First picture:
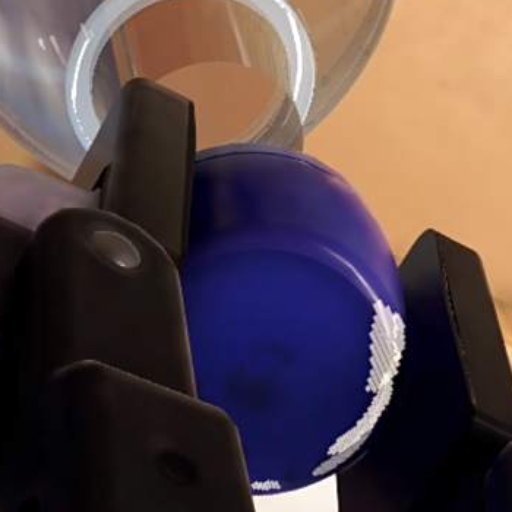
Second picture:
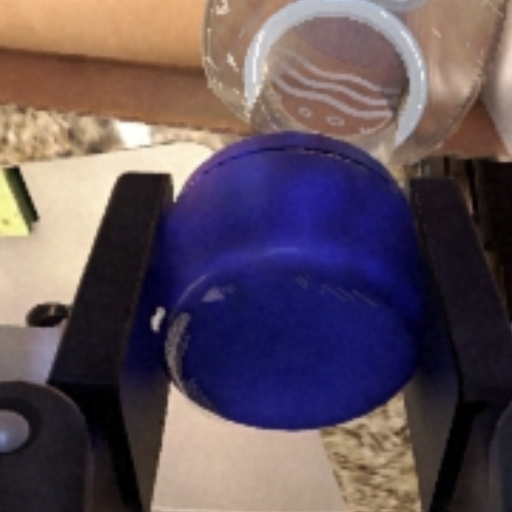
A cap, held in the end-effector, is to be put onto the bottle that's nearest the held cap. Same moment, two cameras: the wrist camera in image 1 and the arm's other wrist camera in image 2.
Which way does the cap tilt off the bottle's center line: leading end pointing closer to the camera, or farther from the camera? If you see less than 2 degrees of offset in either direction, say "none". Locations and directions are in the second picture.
none

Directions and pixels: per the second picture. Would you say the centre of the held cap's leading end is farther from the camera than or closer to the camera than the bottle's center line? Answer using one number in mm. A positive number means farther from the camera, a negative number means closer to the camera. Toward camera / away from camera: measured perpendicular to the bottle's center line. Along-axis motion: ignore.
-0.4

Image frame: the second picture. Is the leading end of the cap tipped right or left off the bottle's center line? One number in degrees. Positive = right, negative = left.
-9

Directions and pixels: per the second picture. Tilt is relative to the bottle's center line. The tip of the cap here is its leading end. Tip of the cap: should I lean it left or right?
Right.

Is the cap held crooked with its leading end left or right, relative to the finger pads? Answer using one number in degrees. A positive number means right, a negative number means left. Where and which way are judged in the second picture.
+1
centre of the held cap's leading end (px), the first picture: (246, 269)
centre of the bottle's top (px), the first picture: (210, 148)
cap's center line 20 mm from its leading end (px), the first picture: (256, 362)
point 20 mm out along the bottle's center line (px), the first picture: (236, 233)
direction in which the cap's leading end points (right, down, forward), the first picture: [-0.04, -0.24, 0.97]
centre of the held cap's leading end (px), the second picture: (291, 228)
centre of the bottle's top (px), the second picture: (321, 132)
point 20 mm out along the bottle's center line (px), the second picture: (301, 203)
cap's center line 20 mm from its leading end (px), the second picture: (289, 349)
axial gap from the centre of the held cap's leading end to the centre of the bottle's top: 26.6 mm
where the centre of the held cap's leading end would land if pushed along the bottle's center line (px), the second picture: (319, 130)
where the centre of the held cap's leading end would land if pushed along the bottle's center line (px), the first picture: (211, 152)

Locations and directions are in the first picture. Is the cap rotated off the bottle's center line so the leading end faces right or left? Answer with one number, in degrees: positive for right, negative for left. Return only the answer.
+4

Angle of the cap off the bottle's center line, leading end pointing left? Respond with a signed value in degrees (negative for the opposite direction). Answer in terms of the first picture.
-4
